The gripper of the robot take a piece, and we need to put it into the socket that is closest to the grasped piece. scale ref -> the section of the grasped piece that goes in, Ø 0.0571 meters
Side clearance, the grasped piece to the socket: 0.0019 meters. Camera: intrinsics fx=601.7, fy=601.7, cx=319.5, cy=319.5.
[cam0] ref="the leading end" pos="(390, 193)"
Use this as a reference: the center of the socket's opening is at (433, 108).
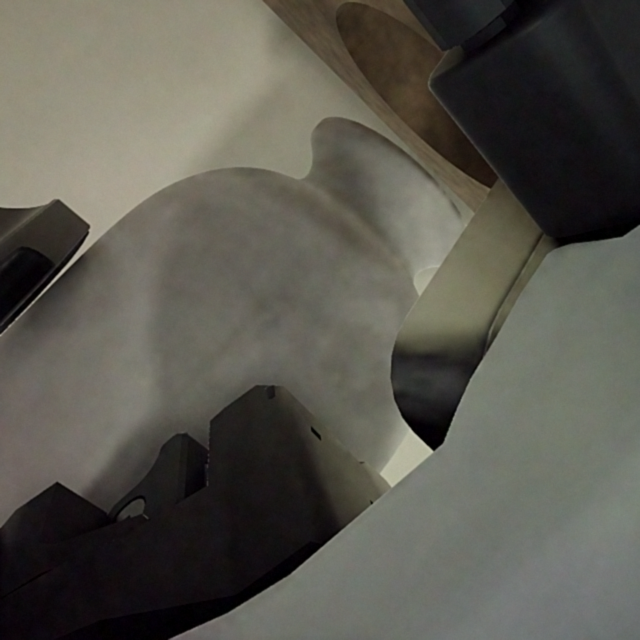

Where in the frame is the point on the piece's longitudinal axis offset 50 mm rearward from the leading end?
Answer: (248, 354)
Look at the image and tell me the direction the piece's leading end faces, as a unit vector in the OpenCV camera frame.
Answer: [0.65, -0.75, 0.13]
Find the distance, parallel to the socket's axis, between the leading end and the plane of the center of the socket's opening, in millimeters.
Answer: 21 mm
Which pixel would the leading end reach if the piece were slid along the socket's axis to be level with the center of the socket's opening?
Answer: (451, 125)
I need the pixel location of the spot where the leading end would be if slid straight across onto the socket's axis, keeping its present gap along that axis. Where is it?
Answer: (372, 177)
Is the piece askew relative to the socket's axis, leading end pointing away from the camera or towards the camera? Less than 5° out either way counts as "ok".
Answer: away
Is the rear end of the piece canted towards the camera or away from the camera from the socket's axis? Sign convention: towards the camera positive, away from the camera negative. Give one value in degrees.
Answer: 13
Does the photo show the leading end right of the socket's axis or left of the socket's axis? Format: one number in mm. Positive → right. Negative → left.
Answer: 6
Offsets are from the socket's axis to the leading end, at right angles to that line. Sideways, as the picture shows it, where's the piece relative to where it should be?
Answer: Too far right
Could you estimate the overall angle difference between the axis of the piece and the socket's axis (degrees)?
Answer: 13°
